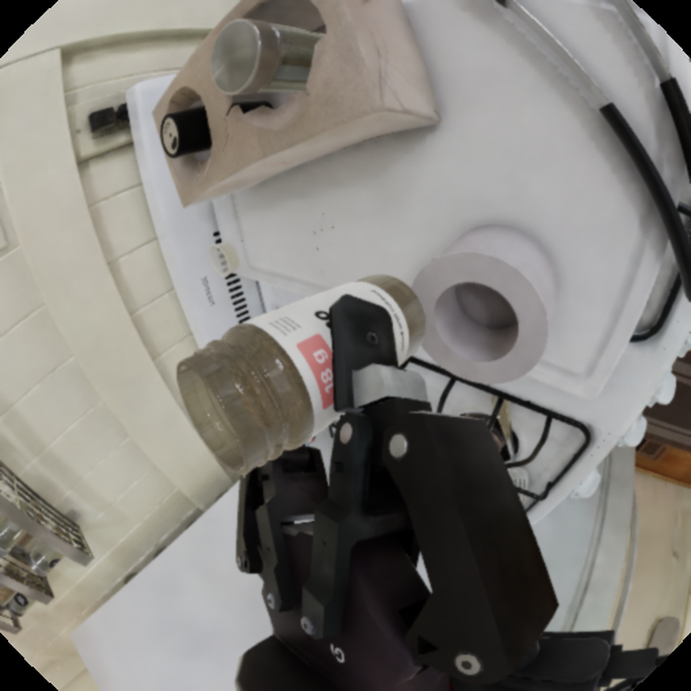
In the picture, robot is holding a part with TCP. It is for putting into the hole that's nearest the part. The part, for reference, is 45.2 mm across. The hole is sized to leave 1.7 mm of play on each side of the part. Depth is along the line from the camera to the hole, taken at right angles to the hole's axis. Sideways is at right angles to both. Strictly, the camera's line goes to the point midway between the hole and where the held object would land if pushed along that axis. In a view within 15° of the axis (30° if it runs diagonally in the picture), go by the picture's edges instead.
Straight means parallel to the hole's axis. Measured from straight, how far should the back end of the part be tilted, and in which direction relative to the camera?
10°, away from the camera
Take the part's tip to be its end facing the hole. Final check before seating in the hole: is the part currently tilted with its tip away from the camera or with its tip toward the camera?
It is tilted with its tip 10° away from the camera.
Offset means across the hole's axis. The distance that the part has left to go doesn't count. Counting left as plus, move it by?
-37.4 mm
